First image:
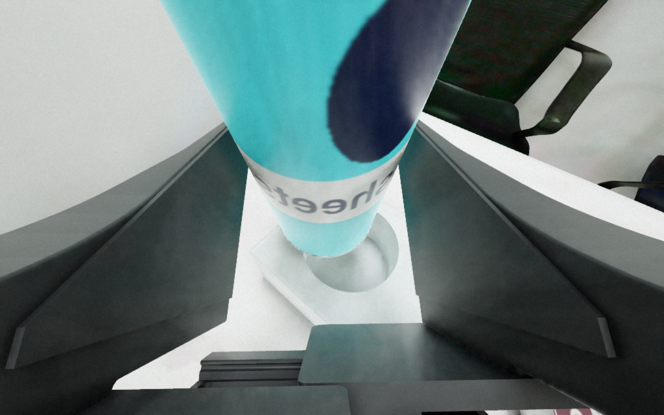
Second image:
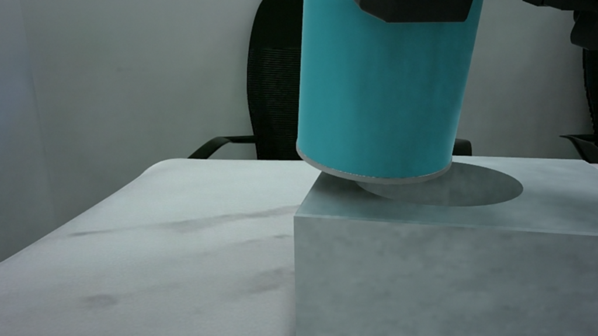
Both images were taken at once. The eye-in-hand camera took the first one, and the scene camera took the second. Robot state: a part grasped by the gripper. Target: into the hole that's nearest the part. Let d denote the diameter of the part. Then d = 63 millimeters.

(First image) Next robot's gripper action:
Swing the part's upper end 9.9° away from the camera, pivoting on its lower end. Move the part 18.9 mm right and 16.8 mm towards the camera. Then push it straight in.
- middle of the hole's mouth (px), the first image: [350, 243]
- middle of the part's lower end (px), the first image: [325, 211]
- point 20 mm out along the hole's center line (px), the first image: [353, 229]
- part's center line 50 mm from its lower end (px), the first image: [324, 173]
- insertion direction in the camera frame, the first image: [-0.03, 0.54, 0.84]
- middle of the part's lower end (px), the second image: [372, 150]
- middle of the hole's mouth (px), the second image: [434, 179]
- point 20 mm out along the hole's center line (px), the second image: [437, 129]
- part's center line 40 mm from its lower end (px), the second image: [383, 52]
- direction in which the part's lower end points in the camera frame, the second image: [-0.04, 0.91, 0.41]
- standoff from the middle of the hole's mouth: 10.1 mm
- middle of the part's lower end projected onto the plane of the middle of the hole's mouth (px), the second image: [371, 174]
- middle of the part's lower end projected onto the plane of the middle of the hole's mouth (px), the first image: [325, 218]

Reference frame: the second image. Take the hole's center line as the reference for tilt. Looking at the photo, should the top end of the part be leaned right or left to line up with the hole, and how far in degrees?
Left, 5.5°

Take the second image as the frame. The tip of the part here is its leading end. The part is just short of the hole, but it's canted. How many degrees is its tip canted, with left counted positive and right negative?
+5.5°
